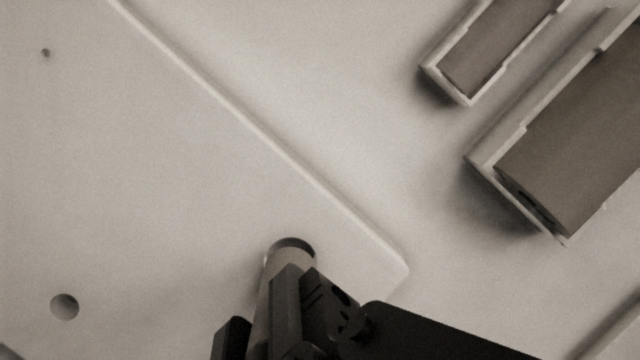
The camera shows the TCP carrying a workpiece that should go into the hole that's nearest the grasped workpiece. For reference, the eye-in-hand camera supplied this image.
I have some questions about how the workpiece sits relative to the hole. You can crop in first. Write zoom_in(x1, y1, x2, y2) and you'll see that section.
zoom_in(220, 210, 320, 310)
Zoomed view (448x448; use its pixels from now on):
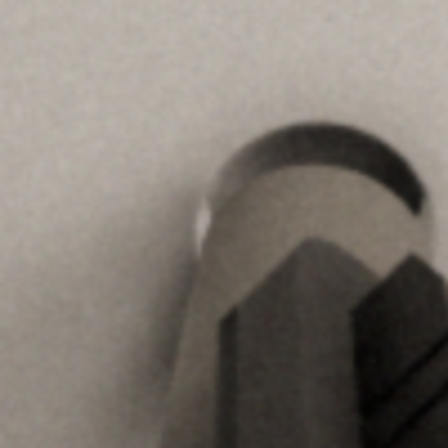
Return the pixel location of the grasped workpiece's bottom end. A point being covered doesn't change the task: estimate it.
(315, 266)
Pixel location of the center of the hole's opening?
(316, 238)
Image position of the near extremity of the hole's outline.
(314, 123)
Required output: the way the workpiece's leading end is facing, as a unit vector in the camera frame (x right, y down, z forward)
[0.02, -0.34, 0.94]
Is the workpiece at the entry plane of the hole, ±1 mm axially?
no
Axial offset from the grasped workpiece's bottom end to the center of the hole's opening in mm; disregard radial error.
5.1 mm
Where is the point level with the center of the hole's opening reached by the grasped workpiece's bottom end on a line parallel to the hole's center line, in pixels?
(315, 242)
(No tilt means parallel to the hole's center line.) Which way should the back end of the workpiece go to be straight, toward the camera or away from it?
Toward the camera, by 8°.
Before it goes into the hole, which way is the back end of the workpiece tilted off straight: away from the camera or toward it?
The back end is tilted 8° away from the camera.
